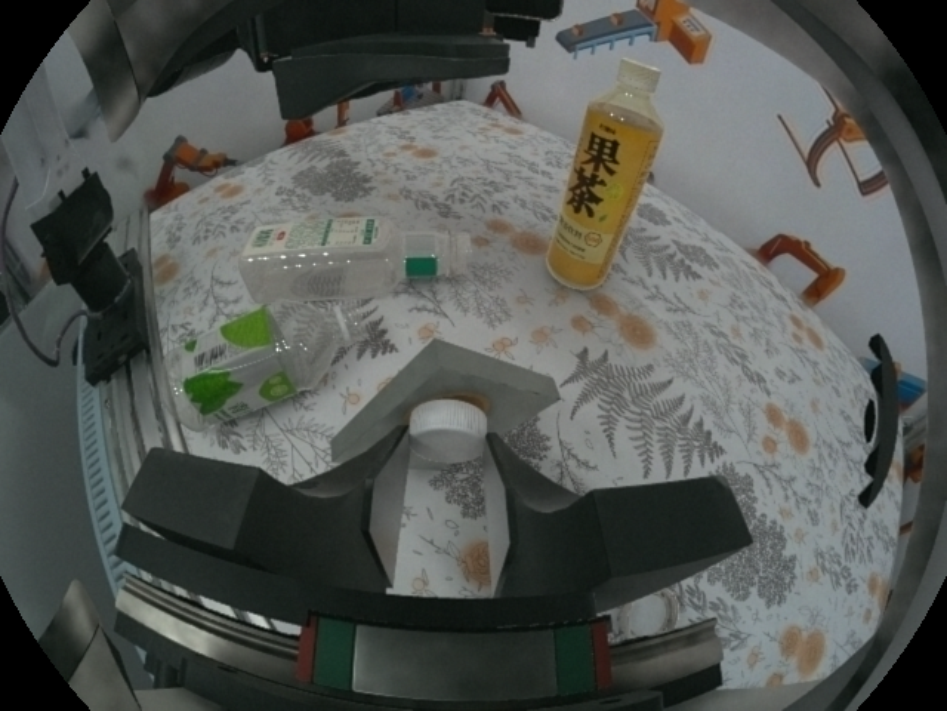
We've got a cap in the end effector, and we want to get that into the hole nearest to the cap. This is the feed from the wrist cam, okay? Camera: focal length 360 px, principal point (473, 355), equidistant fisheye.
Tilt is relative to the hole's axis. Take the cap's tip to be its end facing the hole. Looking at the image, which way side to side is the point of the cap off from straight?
Right
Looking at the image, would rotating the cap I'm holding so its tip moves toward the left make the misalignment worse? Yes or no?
No
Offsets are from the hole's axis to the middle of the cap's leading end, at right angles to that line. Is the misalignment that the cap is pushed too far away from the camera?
No
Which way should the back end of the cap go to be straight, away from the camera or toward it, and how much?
Away from the camera, 8 degrees.
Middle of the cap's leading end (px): (448, 420)
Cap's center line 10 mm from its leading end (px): (447, 441)
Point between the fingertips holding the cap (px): (447, 425)
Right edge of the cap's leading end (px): (486, 420)
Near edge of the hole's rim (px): (444, 397)
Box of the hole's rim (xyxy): [410, 395, 484, 430]
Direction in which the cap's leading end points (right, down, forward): [0.01, -0.75, 0.67]
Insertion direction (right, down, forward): [-0.22, -0.81, 0.54]
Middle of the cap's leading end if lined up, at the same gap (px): (449, 423)
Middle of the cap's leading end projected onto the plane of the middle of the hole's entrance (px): (446, 411)
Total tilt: 15 degrees
